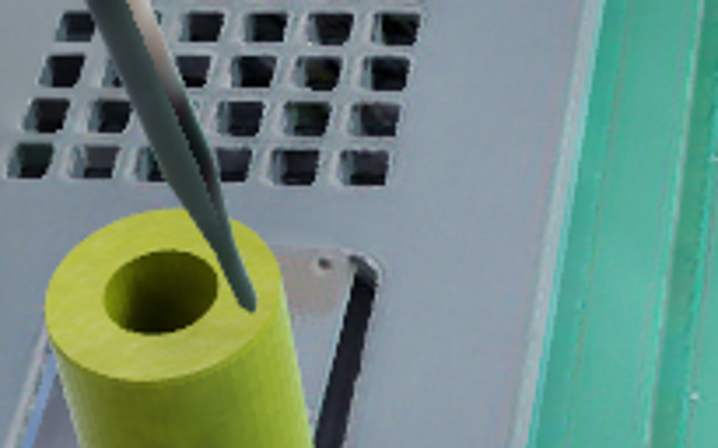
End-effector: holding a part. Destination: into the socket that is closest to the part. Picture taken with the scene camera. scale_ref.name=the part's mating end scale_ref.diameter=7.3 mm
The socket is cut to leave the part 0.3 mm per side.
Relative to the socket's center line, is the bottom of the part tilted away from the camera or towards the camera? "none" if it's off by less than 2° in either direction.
Away

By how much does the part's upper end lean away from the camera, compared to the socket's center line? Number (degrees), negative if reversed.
-3.4

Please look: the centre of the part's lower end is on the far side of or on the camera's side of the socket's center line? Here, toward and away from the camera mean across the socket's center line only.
Camera's side

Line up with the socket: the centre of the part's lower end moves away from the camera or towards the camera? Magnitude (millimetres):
Away, 4.5 mm

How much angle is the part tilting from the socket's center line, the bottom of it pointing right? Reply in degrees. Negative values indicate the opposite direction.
8.0

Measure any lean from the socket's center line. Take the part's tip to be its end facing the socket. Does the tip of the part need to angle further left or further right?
Further left

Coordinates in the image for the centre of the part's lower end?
[252, 311]

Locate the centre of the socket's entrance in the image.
[160, 291]

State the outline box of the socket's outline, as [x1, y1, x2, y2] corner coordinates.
[103, 249, 218, 335]

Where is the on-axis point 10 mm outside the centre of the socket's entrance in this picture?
[135, 186]

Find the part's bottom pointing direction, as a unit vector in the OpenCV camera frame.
[0.35, 0.59, 0.73]

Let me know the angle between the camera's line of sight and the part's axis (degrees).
41.0°

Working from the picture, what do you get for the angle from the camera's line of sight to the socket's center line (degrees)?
44.8°

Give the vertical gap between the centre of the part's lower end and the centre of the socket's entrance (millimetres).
0.9 mm

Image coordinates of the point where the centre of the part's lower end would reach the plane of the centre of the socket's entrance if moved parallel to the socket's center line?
[254, 320]
